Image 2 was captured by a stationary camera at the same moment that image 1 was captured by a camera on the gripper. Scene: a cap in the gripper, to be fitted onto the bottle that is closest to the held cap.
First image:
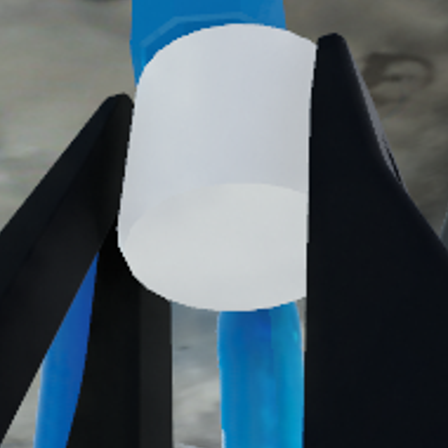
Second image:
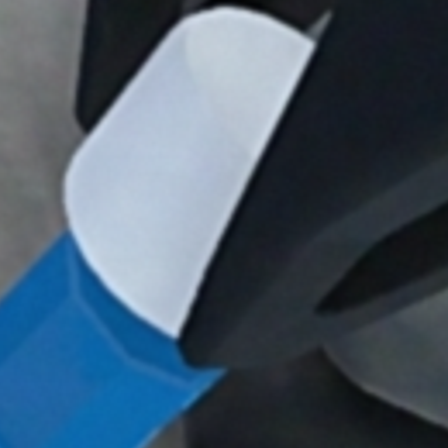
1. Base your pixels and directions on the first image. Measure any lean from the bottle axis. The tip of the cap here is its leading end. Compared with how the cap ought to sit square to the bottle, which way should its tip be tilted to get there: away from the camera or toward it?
Toward it
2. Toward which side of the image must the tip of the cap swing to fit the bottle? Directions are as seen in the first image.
Left
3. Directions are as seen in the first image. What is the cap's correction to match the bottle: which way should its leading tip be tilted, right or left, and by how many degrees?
Left, 4.2 degrees
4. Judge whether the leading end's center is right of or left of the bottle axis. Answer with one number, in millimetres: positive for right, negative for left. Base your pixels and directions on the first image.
4.3
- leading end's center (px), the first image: (241, 97)
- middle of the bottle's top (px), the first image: (210, 62)
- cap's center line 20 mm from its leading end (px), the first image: (239, 221)
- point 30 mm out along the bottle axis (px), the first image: (219, 259)
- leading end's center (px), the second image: (177, 235)
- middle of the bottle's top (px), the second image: (149, 298)
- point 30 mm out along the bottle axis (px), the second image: (319, 133)
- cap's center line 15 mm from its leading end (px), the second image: (249, 154)
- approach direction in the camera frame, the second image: [-0.61, 0.68, 0.41]
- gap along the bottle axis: 6.9 mm
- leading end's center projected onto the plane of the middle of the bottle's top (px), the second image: (142, 270)
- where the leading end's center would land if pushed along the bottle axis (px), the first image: (238, 58)
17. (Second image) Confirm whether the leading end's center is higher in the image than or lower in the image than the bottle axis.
higher
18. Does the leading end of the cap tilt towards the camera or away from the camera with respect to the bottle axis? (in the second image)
away
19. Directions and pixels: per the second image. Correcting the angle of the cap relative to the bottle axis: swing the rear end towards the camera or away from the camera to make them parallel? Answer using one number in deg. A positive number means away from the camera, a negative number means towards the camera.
7.4
